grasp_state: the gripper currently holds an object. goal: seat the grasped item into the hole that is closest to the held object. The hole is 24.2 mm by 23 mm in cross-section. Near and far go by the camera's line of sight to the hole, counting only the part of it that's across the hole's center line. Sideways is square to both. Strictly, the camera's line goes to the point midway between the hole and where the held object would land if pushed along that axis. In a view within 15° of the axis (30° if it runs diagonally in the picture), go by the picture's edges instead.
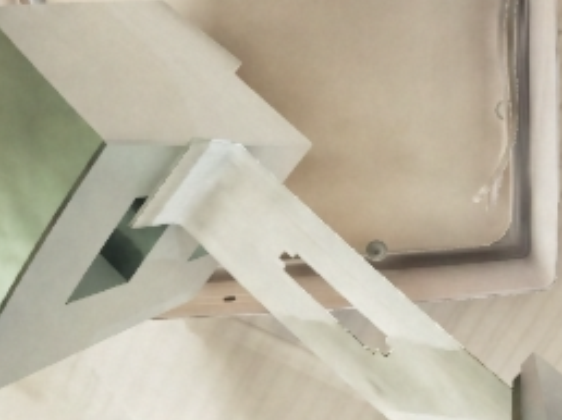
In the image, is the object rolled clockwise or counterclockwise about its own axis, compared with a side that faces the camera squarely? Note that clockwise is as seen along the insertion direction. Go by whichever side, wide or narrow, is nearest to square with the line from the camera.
Counterclockwise
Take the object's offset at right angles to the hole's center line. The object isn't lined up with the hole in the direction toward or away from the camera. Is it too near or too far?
Too near
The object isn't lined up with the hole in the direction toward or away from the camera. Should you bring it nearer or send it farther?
Farther
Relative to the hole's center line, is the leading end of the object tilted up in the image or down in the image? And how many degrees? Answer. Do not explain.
2° up
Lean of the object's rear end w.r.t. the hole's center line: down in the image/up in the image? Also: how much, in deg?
2° down
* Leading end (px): (184, 181)
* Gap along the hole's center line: 1.2 mm
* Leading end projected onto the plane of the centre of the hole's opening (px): (179, 176)
